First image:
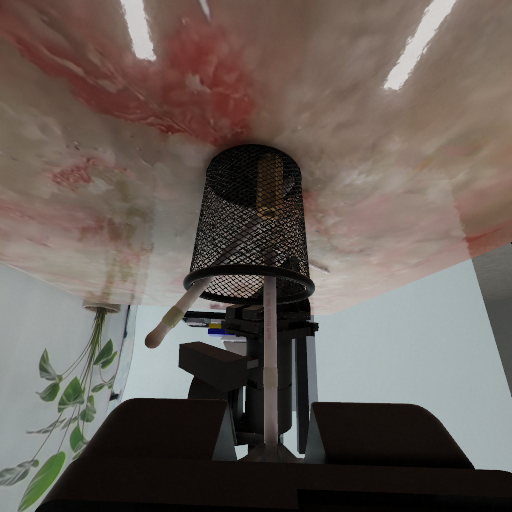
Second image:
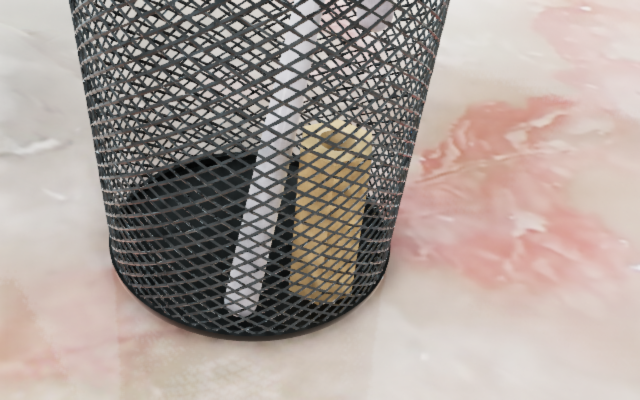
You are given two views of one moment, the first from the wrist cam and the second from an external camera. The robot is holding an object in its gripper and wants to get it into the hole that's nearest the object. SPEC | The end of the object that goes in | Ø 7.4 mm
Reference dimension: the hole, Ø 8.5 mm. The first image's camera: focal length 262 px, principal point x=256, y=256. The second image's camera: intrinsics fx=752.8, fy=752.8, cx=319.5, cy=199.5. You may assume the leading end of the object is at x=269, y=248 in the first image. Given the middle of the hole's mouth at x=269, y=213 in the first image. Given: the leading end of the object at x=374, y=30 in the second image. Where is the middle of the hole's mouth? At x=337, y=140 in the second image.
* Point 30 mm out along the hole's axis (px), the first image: x=268, y=254
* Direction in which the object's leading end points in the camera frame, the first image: [0.01, -0.96, 0.28]
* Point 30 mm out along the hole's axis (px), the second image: x=351, y=16
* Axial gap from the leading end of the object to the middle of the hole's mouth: 28.0 mm
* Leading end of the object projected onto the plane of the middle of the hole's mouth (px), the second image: x=358, y=144
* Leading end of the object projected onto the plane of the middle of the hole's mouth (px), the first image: x=270, y=209
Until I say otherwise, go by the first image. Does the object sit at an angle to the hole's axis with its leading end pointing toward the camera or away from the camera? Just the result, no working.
Toward
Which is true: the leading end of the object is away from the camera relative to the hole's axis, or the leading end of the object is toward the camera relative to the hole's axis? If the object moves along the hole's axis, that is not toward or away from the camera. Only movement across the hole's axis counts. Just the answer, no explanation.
Toward
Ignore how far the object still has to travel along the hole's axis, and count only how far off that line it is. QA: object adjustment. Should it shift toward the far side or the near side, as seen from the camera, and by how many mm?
Far side, 4.9 mm
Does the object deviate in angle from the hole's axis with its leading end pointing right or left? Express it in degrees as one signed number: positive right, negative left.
-1
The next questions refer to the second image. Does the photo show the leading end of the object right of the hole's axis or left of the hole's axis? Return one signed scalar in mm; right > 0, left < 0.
+4.9
